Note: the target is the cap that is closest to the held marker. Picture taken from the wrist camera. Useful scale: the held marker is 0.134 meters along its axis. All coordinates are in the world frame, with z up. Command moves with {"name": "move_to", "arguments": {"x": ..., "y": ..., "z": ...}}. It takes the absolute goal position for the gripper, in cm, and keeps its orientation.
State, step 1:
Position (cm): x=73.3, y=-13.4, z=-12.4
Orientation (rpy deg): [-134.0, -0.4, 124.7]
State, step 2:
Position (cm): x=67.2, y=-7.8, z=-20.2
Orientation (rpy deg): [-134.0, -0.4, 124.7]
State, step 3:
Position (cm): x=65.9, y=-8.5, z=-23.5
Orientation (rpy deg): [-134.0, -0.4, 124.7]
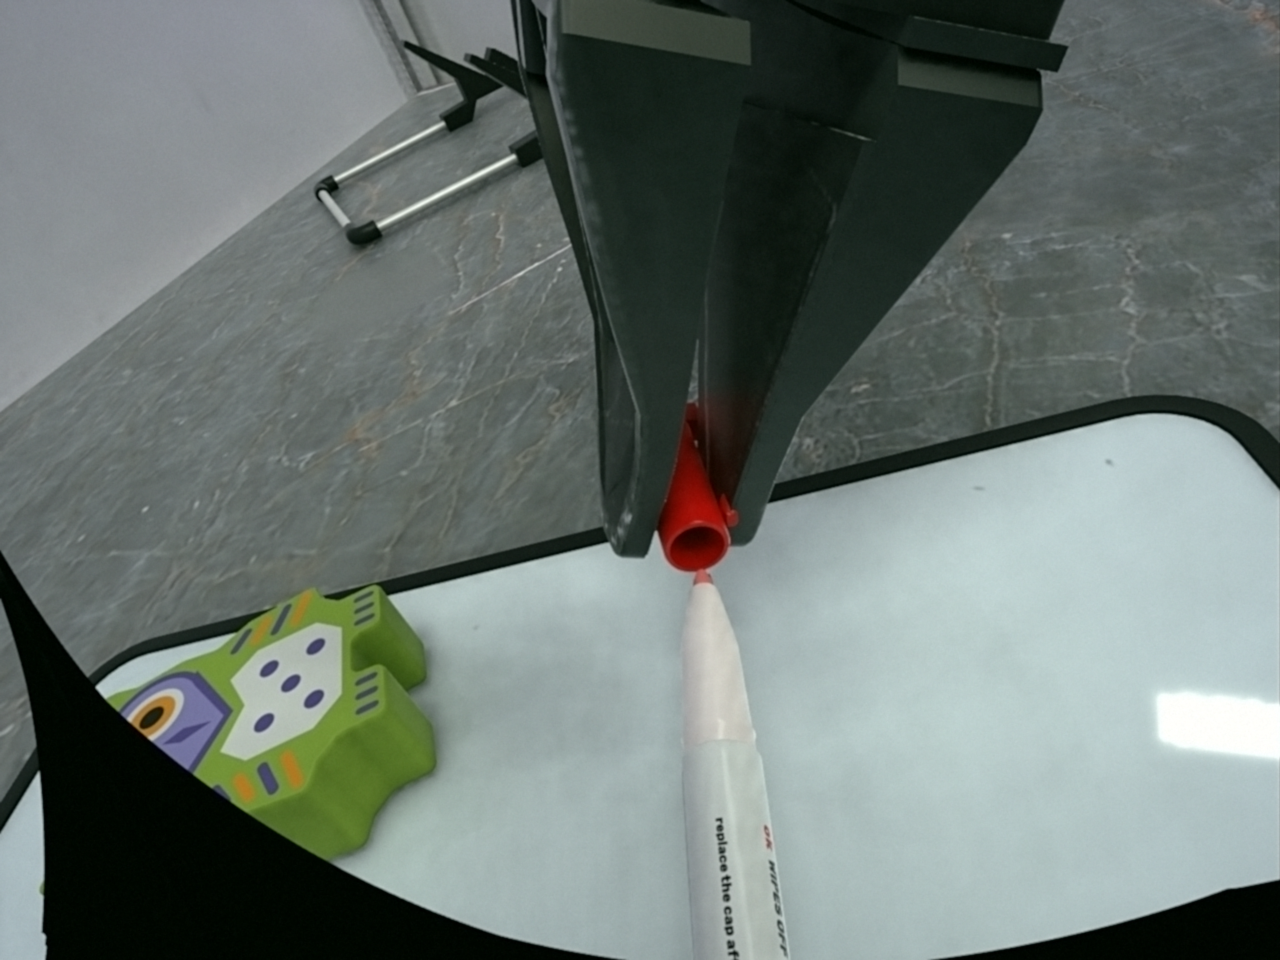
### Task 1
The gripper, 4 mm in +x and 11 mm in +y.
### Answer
{"name": "move_to", "arguments": {"x": 66.3, "y": -7.4, "z": -23.5}}

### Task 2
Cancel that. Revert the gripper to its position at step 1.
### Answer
{"name": "move_to", "arguments": {"x": 73.3, "y": -13.4, "z": -12.4}}
